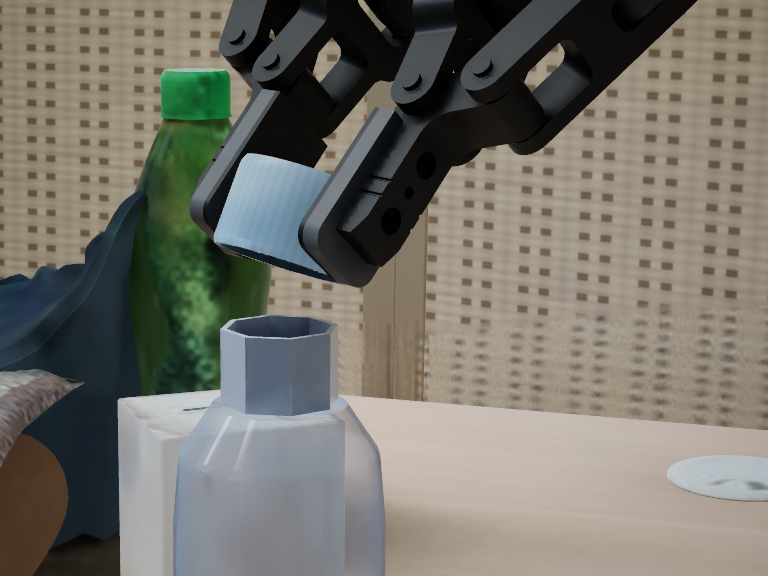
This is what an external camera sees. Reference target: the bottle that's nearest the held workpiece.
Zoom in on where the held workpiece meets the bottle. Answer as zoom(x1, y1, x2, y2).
zoom(180, 160, 410, 390)
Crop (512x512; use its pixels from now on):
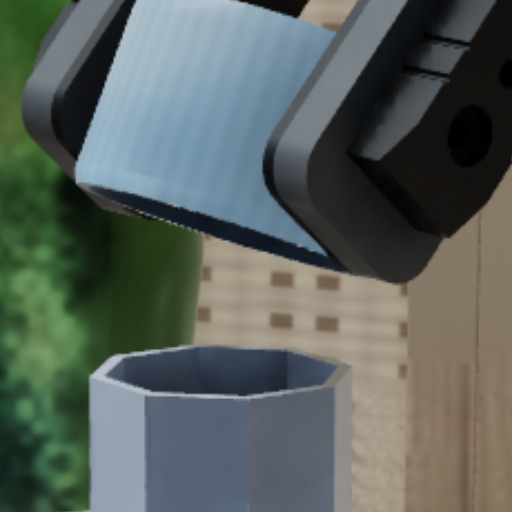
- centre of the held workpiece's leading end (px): (223, 230)
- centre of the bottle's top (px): (221, 371)
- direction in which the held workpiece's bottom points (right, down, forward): [-0.30, 0.95, -0.07]
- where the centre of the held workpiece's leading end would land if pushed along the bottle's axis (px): (223, 371)
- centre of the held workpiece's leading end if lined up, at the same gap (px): (221, 230)

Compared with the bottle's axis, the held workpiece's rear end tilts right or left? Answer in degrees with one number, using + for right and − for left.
18

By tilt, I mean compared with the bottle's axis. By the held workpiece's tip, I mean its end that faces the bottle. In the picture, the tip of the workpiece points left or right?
left

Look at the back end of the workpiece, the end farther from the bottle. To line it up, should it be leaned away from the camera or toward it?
Toward it

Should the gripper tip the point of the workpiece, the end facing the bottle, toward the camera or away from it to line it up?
Away from it
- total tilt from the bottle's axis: 22 degrees
